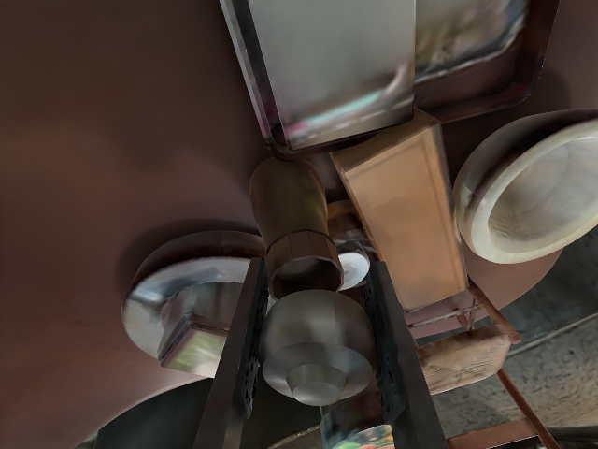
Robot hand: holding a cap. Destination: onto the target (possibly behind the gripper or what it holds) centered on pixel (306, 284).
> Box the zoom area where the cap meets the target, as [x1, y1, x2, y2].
[200, 189, 460, 449]
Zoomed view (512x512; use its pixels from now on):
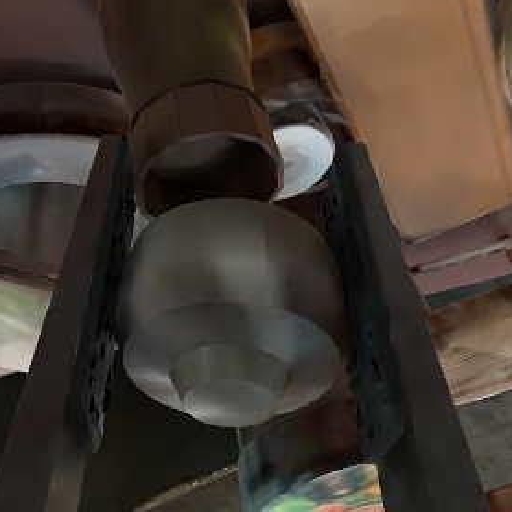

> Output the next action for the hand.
Swing the cap's rear end 10 degrees right and 5 degrees farther from the camera, pivoting on its leading end. Shift the cap 2.9 mm farther from the camera. Then push it straight on.

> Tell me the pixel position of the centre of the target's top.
(210, 187)

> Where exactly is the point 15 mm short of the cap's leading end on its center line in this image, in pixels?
(230, 339)

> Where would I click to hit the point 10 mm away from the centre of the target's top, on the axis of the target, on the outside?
(218, 221)

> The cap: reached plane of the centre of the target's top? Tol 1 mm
No

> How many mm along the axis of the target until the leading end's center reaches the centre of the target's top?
24.1 mm

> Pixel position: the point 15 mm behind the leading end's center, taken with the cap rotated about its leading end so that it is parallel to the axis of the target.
(246, 340)

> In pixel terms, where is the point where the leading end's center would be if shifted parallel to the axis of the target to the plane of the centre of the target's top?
(209, 179)
